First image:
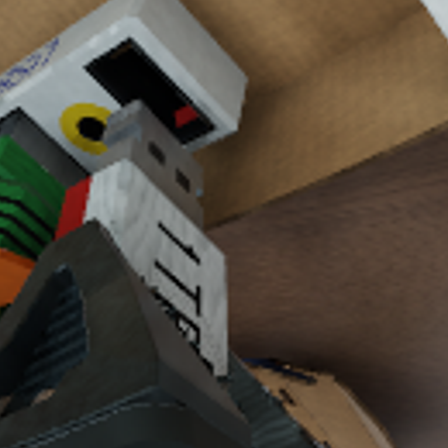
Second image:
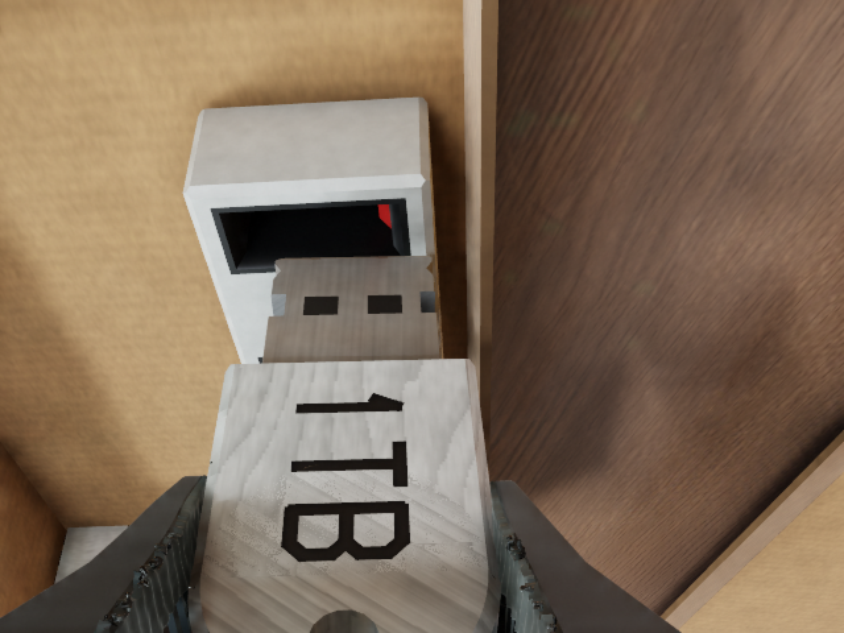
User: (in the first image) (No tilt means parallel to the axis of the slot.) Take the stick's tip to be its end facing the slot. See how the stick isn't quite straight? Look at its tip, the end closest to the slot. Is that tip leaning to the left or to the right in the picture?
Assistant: Left
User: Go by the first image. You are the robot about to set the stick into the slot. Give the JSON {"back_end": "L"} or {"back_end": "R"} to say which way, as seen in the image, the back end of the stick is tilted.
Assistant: {"back_end": "R"}
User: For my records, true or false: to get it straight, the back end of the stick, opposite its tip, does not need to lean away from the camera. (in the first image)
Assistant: False
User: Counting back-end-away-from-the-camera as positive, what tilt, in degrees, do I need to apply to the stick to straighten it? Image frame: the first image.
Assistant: 8 degrees
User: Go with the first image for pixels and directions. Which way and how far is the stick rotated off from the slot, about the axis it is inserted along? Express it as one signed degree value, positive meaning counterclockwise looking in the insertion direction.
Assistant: -4°
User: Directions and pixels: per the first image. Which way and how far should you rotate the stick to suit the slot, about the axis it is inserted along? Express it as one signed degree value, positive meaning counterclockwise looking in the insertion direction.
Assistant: +4°
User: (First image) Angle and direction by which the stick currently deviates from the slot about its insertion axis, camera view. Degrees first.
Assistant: 4° clockwise
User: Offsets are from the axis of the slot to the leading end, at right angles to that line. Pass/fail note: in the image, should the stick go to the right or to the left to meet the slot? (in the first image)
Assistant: To the left
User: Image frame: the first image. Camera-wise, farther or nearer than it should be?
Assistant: Farther
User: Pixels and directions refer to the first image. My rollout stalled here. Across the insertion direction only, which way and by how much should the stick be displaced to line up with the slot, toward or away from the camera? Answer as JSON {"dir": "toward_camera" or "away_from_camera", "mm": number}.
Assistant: {"dir": "toward_camera", "mm": 7.5}
